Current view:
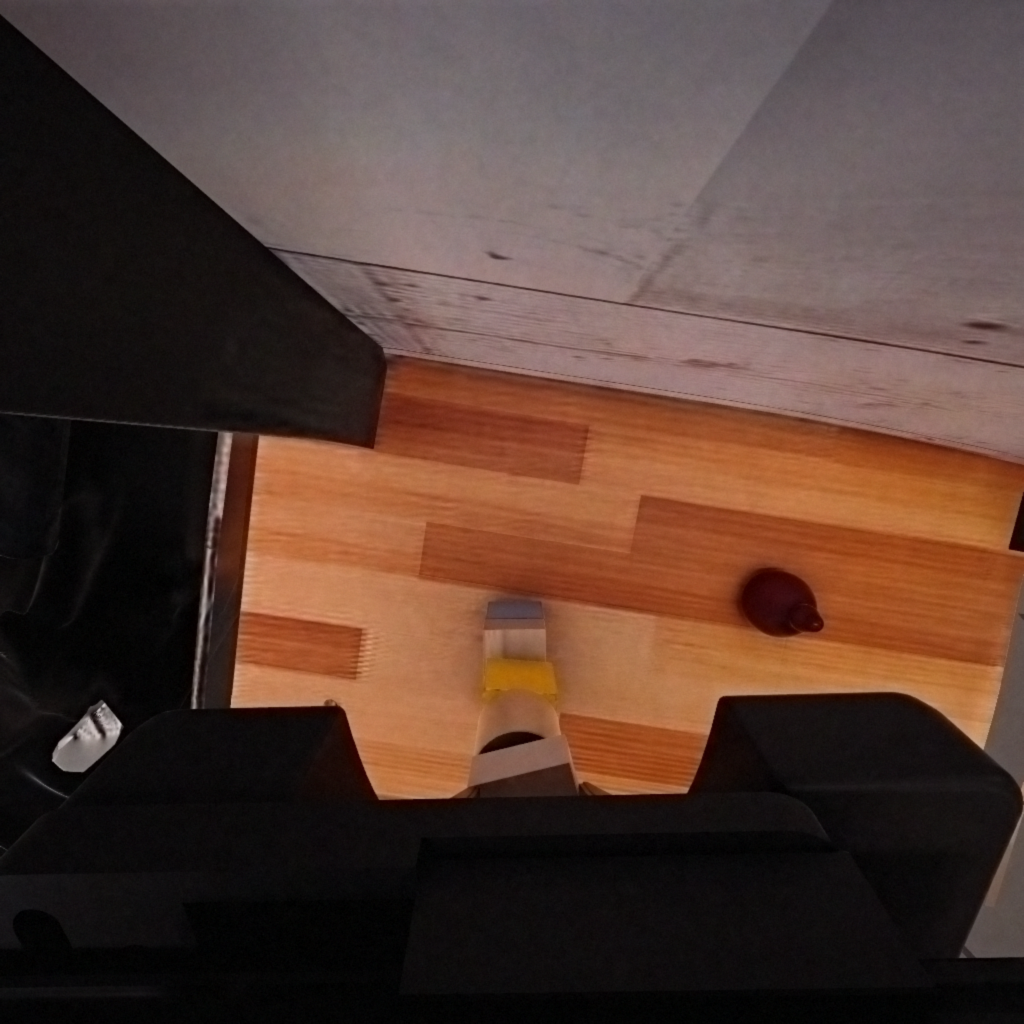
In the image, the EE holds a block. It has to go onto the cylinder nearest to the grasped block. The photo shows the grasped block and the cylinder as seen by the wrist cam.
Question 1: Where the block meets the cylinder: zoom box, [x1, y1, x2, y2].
[450, 700, 640, 890]
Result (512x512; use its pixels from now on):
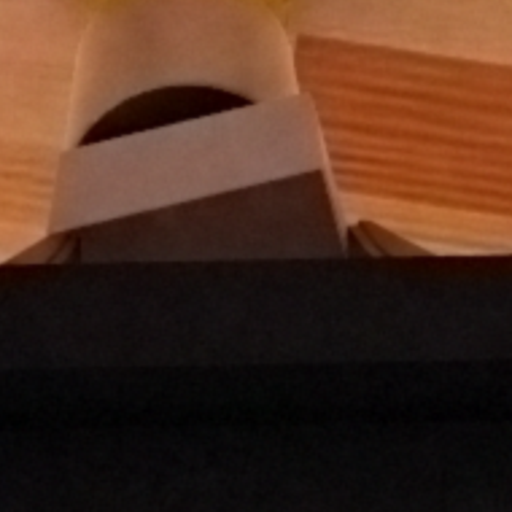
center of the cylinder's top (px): (187, 204)
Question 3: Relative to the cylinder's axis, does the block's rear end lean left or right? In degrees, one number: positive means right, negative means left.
0
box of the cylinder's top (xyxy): [57, 82, 315, 323]
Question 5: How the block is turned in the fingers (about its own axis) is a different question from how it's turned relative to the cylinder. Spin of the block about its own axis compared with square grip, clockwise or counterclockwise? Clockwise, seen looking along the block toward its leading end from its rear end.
counterclockwise
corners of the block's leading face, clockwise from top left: (56, 150), (310, 88), (372, 320), (123, 379)
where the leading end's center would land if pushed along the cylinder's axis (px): (214, 207)
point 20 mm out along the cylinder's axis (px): (189, 328)
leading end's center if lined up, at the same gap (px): (187, 232)
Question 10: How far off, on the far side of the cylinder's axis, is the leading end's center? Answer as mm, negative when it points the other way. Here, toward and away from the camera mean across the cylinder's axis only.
1
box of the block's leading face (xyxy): [56, 88, 372, 379]
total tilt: 0°
